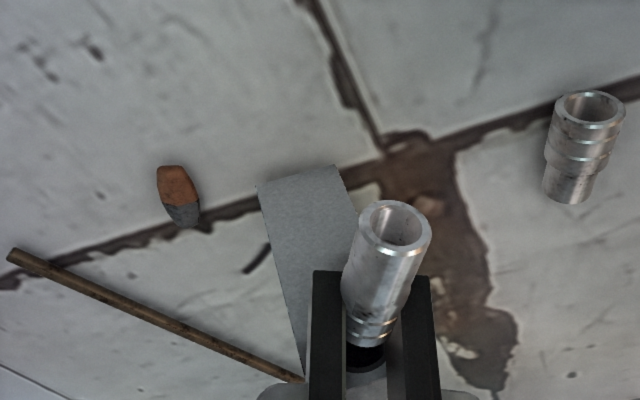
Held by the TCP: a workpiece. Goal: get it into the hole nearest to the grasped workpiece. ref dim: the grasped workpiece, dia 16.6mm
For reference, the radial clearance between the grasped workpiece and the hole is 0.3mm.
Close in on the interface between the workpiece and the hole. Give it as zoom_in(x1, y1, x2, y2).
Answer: zoom_in(240, 160, 480, 400)
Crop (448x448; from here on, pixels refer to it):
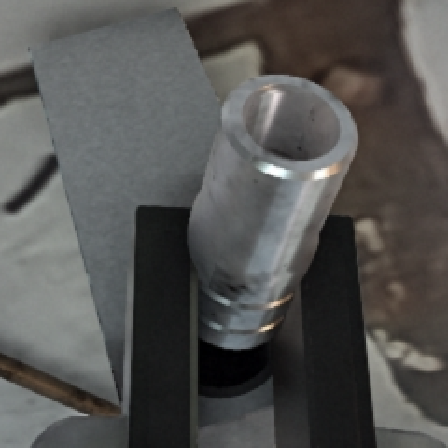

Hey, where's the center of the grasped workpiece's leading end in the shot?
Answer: x=229, y=297

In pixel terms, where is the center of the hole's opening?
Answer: x=220, y=334

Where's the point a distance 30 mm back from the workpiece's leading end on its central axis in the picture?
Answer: x=274, y=170

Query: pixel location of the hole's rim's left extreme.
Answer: x=164, y=339

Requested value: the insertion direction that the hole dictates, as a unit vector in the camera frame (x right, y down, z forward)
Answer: [0.12, 0.69, 0.72]

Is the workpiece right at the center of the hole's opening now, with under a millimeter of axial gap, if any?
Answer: No

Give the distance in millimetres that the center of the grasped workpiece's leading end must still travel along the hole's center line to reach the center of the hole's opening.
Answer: 13.4 mm

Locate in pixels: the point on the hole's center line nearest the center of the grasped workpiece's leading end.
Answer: x=214, y=289

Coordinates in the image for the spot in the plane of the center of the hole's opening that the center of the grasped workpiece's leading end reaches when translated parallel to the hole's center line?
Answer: x=233, y=342

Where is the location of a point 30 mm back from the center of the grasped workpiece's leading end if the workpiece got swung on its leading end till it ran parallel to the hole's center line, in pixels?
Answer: x=216, y=169

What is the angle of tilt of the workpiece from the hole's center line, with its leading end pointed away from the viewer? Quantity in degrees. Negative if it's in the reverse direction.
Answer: 1

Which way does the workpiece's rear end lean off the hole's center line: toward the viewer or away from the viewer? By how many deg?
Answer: Toward, 1 deg

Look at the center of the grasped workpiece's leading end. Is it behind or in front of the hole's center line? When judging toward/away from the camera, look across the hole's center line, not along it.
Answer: In front

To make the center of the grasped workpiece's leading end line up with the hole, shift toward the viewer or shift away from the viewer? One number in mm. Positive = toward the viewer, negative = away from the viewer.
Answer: -1.6

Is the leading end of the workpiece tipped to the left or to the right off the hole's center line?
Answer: Left
